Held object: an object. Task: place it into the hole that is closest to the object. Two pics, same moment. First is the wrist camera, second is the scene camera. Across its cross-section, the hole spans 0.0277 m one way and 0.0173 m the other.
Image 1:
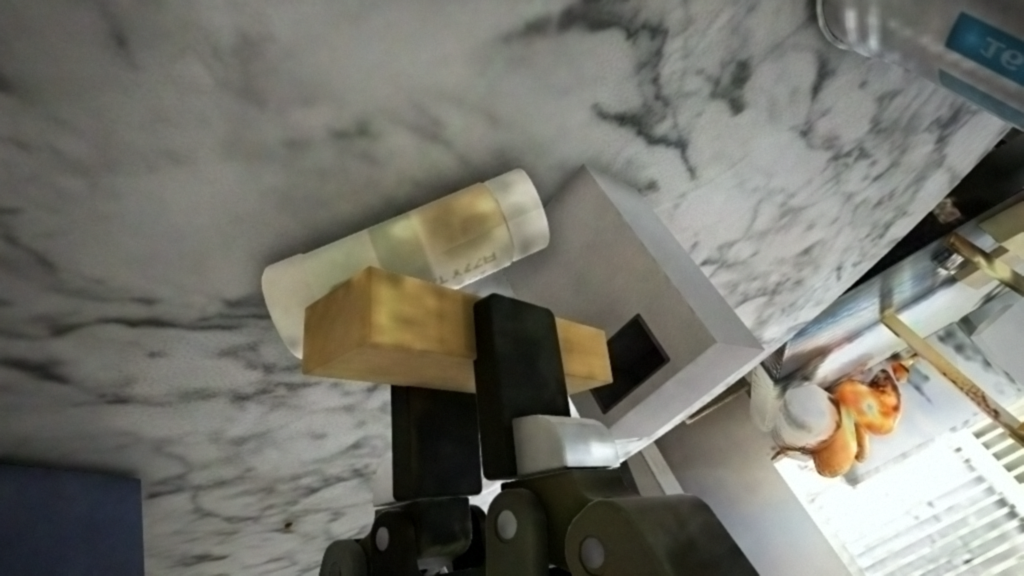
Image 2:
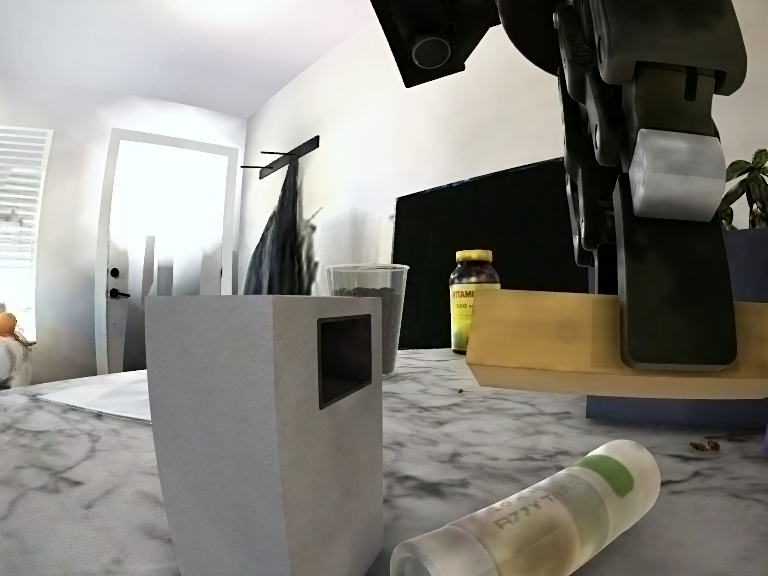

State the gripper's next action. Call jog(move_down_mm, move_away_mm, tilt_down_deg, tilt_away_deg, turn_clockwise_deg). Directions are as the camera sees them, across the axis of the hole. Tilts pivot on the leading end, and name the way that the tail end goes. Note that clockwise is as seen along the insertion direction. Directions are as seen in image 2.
jog(3.8, 2.8, -4, 2, -21)
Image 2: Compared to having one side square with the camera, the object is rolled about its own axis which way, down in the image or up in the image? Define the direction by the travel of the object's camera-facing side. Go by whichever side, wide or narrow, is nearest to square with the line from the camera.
Up
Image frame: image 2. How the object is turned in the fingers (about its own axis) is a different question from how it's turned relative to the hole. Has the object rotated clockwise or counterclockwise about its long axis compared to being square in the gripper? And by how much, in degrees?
1° clockwise
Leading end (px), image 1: (573, 367)
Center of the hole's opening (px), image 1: (621, 364)
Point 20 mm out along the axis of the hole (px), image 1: (583, 361)
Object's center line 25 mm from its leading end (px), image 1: (512, 355)
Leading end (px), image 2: (477, 342)
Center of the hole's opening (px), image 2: (348, 356)
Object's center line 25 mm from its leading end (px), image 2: (594, 350)
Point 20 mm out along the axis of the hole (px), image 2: (431, 359)
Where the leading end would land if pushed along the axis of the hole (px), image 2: (344, 339)
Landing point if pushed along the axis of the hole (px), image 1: (632, 370)
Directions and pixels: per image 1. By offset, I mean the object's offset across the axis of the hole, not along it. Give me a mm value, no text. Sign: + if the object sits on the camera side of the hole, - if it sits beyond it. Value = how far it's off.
4.3
